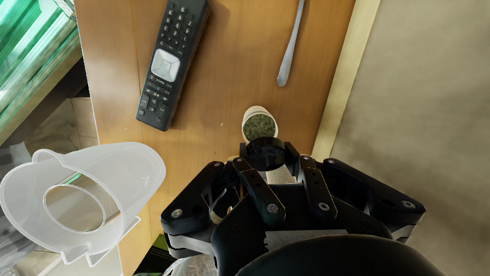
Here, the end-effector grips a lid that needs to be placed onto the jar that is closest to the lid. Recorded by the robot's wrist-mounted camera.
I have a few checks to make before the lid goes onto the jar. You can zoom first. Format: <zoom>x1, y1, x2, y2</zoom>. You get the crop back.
<zoom>200, 90, 310, 200</zoom>
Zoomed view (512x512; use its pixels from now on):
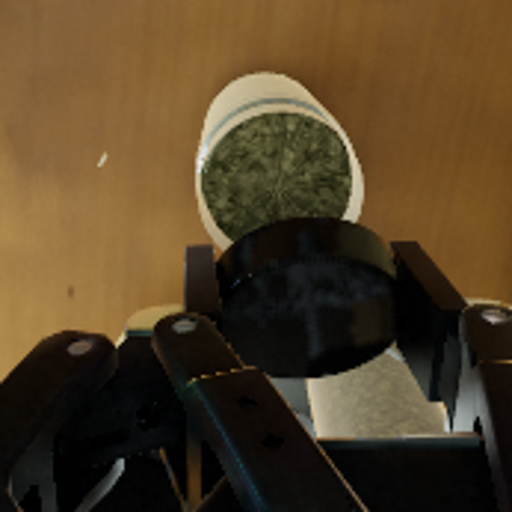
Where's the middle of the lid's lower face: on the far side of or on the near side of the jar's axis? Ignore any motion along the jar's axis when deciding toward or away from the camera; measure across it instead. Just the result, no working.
Far side
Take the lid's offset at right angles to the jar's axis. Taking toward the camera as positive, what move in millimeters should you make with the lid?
21.6 mm
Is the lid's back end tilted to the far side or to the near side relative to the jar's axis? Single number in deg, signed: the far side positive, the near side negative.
+26.8
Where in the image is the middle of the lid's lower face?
x=302, y=283
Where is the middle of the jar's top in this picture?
x=277, y=186
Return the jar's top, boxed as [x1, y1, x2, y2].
[205, 113, 351, 255]
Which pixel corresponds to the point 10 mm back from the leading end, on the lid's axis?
x=307, y=316
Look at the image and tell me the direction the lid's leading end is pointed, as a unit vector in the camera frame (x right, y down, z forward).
[-0.02, -0.70, 0.72]
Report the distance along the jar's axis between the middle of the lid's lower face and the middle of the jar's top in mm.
Unclear from nearly end-on: roughly 0 to 16 mm. A look from the side would help.
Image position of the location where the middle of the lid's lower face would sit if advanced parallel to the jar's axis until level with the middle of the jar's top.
x=297, y=265
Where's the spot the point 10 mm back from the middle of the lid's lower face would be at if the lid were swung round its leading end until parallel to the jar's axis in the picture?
x=307, y=300
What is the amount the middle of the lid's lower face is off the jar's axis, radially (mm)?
21.6 mm
